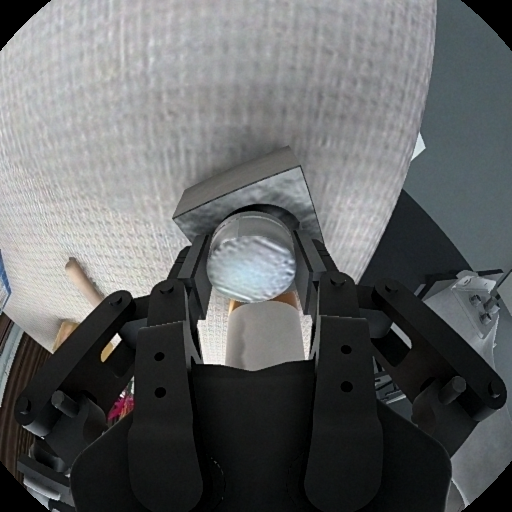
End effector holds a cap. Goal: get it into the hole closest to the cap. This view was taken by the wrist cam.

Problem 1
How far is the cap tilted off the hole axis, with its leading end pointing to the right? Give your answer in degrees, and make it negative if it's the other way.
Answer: 0
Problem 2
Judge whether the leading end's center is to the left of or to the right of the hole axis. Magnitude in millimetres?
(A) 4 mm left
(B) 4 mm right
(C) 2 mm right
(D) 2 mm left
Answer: A
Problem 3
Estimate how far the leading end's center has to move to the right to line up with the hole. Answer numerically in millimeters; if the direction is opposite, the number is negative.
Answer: 4
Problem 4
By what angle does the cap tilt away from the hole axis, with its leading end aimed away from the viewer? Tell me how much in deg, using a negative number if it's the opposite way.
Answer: 7
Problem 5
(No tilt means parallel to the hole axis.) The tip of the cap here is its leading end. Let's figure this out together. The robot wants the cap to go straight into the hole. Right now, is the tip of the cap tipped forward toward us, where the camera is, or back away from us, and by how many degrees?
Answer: Back away from us, 7 degrees.
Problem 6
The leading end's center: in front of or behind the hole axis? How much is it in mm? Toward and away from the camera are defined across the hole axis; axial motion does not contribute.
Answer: 0 mm
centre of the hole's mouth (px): (259, 241)
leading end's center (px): (252, 248)
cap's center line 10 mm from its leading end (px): (252, 260)
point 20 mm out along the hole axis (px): (262, 270)
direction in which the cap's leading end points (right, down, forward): [-0.03, -0.61, 0.79]
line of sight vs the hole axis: 40 deg
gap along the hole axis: 5 mm
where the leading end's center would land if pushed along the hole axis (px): (251, 241)
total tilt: 7 deg
